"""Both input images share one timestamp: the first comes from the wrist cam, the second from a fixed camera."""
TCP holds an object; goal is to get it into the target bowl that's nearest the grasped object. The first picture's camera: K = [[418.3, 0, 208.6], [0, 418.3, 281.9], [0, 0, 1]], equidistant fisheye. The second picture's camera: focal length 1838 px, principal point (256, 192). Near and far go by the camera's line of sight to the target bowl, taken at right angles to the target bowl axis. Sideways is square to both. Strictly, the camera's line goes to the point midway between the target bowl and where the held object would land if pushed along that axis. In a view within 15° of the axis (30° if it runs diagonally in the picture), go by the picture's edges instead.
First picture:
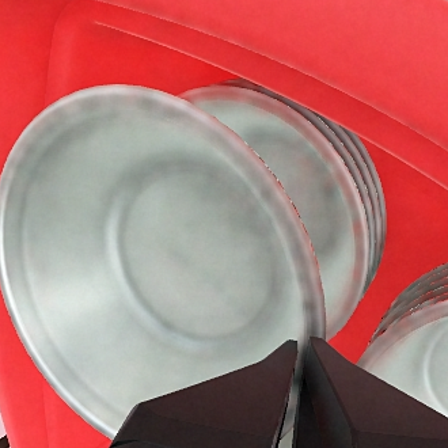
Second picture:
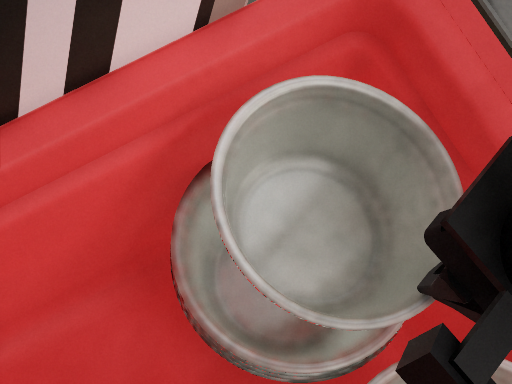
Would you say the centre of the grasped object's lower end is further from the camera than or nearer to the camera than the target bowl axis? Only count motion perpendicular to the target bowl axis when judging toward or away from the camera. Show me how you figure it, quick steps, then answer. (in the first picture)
The first picture: leading end at (192, 257), target bowl at (223, 236)
The second picture: leading end at (307, 234), target bowl at (297, 250)
Let g be the gap along the axis, d the offset away from the first picture's camera, and s the offset downward in the first picture
s ≈ 0.3 mm
In the first picture it looks 17.0 mm out along the axis: 0.64 g + 0.76 d = 17.0
In the second picture it looks 1.1 mm across the axis (right is positive): -0.89 d + 0.45 s = 1.1
Solving: g = 27.9 mm, d = -1.1 mm
Final answer: Nearer
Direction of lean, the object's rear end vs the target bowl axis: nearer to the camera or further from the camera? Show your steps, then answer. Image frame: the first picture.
If it were straight, the object would be seen about 45° from end-on
It's seen about 36° from end-on
Its rear end leans 45 - 36 = 9° nearer to the camera, so its leading end points further from the camera
Final answer: Nearer
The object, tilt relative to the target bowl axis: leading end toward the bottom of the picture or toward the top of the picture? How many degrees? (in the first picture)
1 degree down
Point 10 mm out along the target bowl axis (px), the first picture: (212, 243)
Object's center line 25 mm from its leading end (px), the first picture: (161, 275)
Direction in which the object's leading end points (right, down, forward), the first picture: [0.47, -0.35, 0.81]
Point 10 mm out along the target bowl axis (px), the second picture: (300, 244)
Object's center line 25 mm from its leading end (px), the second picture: (322, 218)
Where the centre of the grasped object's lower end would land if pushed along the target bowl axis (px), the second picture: (299, 251)
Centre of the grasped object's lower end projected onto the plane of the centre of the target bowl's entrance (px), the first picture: (225, 236)
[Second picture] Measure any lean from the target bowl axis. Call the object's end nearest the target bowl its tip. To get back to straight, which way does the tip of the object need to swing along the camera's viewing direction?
Away from the camera
